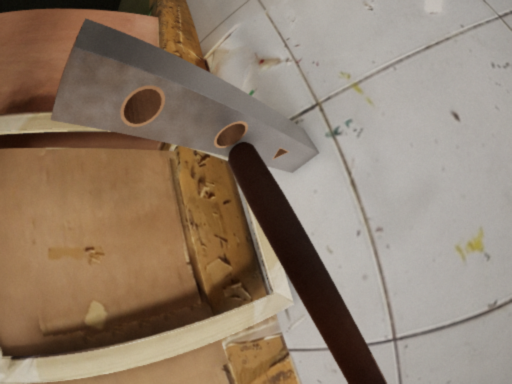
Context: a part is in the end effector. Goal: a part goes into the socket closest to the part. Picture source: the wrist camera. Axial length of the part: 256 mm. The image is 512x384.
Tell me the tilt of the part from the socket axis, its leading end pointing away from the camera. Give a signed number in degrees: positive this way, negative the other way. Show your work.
If it were straight, the part would be seen about 59° from end-on
It's seen about 46° from end-on
Its back end leans 59 - 46 = 13° nearer to the camera, so its leading end points further from the camera
So: 13

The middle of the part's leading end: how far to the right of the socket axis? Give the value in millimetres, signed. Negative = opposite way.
0.1

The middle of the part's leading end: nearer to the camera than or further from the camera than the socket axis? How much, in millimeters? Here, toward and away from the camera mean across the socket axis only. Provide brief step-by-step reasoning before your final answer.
Leading end at (239, 151), socket at (231, 135)
Gap along the axis ≈ 7.5 mm
Pushed straight in, it lands at (235, 144)
Its miss has a component of 10.3 px further from the camera
Scale that way ≈ 0.73 px/mm
Offset = 10.3 / 0.73 = 14.1 mm
So: 14.1 mm further
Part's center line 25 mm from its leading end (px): (251, 173)
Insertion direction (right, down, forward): [-0.40, -0.85, 0.35]
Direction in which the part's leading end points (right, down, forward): [-0.40, -0.74, 0.54]
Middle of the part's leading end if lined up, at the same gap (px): (234, 142)
